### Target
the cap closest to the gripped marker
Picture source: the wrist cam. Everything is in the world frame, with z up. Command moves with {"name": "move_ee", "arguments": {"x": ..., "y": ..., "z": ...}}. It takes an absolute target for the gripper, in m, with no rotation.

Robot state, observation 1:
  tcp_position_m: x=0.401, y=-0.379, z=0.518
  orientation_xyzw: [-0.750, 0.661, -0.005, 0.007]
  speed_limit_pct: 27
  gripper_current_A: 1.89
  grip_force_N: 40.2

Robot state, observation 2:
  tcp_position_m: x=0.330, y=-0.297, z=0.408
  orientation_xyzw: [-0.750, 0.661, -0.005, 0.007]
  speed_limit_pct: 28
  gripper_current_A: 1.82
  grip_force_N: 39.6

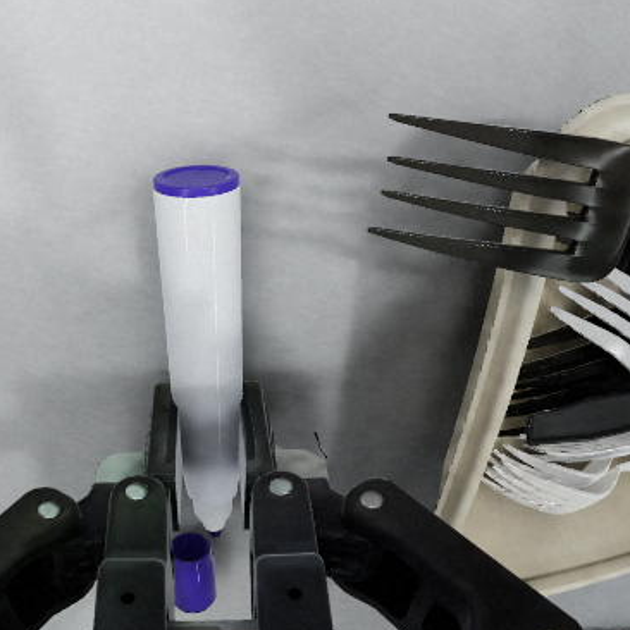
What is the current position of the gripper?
x=0.330, y=-0.297, z=0.408
